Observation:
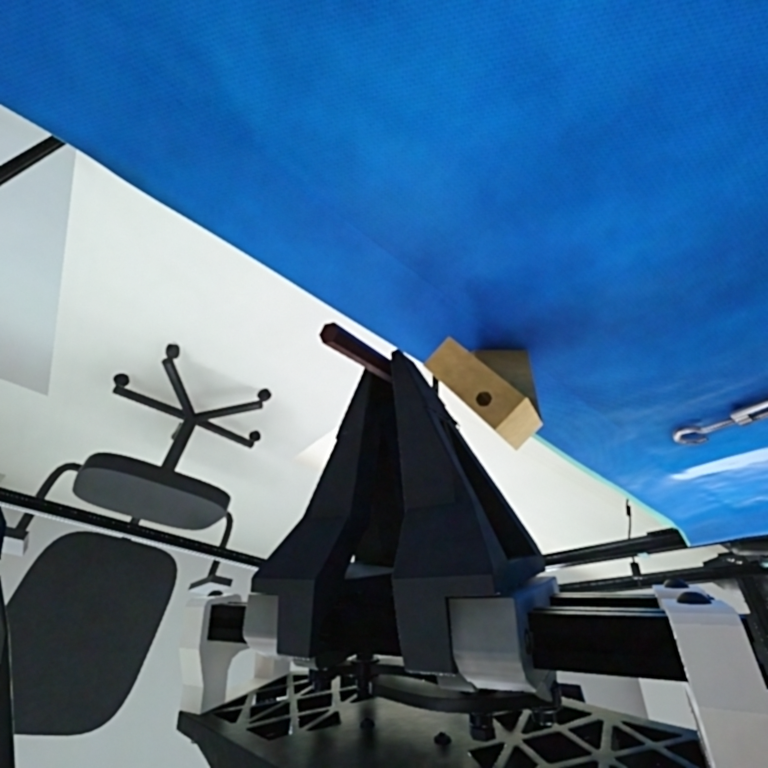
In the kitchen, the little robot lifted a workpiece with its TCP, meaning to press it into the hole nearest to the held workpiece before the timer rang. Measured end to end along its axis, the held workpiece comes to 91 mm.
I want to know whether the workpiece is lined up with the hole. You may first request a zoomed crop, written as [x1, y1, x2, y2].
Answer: [390, 360, 500, 470]
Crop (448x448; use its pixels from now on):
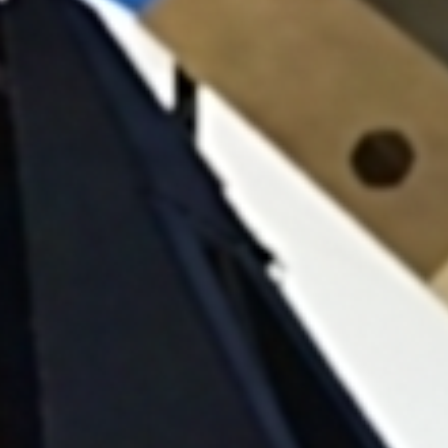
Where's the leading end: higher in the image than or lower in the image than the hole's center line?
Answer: lower
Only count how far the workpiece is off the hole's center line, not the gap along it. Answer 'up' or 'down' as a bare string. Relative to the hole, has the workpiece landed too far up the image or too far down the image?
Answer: down
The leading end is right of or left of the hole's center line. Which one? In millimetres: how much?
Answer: left, 15 mm
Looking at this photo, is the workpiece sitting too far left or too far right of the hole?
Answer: It's sitting too far left.
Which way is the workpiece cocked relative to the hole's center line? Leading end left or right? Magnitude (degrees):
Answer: Can't tell exactly from this view: probably between 27° left and 16° right. I'd look again from closer, or from another side.
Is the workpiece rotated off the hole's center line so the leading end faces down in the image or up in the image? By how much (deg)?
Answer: Unclear from this view: somewhere between 8° up and 35° down. A closer look or another angle would help.
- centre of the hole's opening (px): (381, 158)
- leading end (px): (227, 185)
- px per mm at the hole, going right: 8.3
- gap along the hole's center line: 12 mm
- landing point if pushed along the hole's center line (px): (261, 212)
